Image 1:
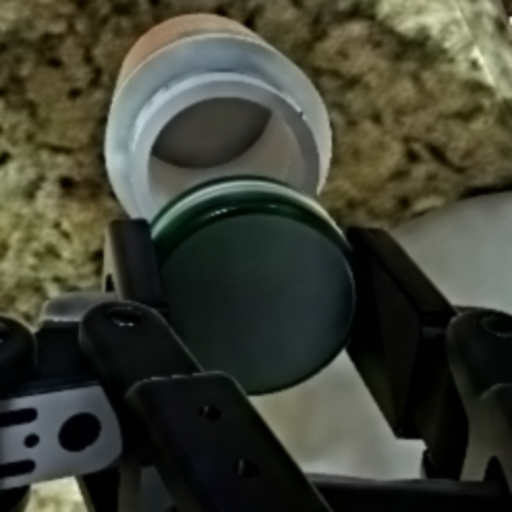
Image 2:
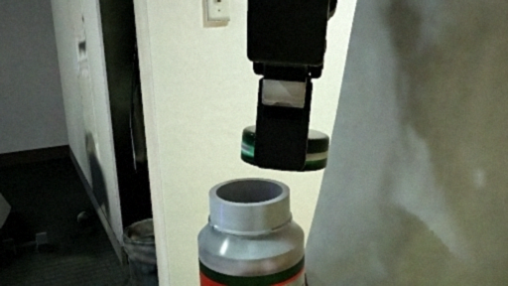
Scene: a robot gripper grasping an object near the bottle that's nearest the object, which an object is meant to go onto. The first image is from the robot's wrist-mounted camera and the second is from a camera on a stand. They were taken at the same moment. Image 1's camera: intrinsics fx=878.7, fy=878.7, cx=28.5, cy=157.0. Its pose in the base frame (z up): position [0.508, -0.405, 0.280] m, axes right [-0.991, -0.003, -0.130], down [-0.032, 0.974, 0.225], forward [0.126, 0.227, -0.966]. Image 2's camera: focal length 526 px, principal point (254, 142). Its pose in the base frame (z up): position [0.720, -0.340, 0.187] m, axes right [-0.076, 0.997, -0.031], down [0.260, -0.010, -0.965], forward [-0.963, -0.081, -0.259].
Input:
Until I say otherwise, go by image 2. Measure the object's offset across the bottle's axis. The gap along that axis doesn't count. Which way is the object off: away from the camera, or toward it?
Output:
away
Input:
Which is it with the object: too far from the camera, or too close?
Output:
Too far from the camera, 1.2 mm.
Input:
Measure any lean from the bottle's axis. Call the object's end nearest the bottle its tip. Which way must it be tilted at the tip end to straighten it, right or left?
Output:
right
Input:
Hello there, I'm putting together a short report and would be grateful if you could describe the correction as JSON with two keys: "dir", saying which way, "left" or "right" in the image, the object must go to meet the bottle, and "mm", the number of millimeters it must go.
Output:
{"dir": "left", "mm": 16.1}
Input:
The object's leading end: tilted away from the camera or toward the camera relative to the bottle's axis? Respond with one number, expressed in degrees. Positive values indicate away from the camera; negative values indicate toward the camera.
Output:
-4.6
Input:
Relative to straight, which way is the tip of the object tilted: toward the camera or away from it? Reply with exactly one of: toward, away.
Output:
toward
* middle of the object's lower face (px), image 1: (237, 270)
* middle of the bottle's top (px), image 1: (224, 172)
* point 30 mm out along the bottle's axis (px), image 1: (239, 214)
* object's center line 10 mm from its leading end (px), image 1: (247, 295)
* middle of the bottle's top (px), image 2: (249, 190)
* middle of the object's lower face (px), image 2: (283, 161)
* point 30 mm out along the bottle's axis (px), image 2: (247, 127)
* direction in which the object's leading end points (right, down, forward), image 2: [-0.08, 0.98, 0.18]
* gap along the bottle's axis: 13.5 mm
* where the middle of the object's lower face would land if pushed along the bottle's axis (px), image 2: (283, 189)
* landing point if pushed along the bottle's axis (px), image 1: (231, 247)
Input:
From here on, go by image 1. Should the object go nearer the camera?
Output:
Yes
